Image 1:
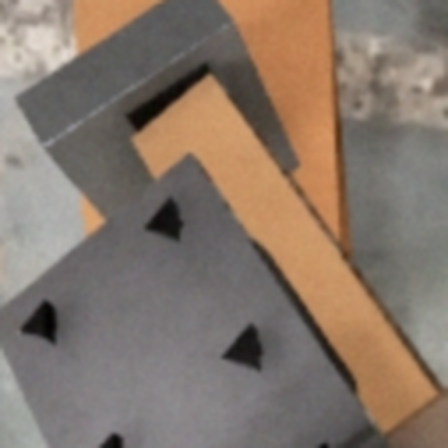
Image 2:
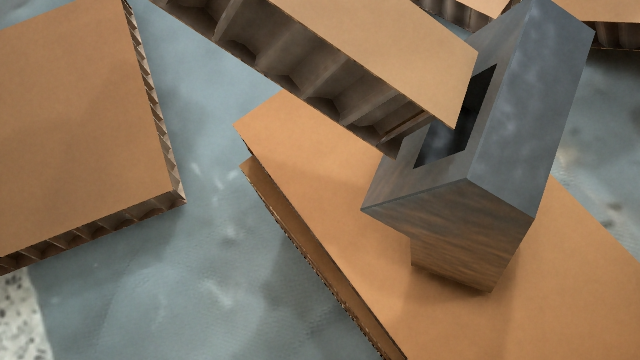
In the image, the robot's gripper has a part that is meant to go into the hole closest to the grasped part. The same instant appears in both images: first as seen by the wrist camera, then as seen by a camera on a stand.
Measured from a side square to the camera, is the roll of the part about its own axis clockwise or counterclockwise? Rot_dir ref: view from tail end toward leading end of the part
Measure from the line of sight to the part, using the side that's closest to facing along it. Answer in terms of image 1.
counterclockwise

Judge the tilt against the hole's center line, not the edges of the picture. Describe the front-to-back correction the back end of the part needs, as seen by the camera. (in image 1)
Leaning away from the camera

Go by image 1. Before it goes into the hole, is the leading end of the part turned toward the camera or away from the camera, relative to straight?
away

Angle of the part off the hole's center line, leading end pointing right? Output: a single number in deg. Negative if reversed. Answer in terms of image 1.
2

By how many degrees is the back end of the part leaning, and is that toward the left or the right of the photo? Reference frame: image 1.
2°, toward the left.

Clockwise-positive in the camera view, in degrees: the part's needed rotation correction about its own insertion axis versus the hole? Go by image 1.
9°

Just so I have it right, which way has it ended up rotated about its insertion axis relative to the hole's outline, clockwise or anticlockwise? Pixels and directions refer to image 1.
Anticlockwise

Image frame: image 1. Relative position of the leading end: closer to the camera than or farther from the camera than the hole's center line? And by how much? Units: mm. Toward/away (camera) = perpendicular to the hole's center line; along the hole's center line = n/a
0 mm
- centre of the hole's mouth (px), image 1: (188, 120)
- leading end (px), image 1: (197, 134)
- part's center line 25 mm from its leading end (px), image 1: (236, 194)
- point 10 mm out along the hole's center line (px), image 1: (204, 143)
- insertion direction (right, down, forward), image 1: [-0.50, -0.71, 0.50]
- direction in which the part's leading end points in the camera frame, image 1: [-0.46, -0.70, 0.55]
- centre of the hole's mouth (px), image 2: (452, 118)
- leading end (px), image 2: (435, 108)
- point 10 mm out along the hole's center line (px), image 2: (423, 100)
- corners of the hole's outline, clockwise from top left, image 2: (443, 93), (497, 62), (464, 150), (412, 169)
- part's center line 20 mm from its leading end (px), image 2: (376, 67)
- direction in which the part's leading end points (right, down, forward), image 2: [0.82, 0.50, 0.28]
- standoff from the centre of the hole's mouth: 6 mm
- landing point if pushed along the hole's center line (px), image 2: (452, 118)
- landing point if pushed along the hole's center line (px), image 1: (188, 120)

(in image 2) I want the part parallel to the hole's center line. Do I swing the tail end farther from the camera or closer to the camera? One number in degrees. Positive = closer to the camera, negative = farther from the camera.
-2
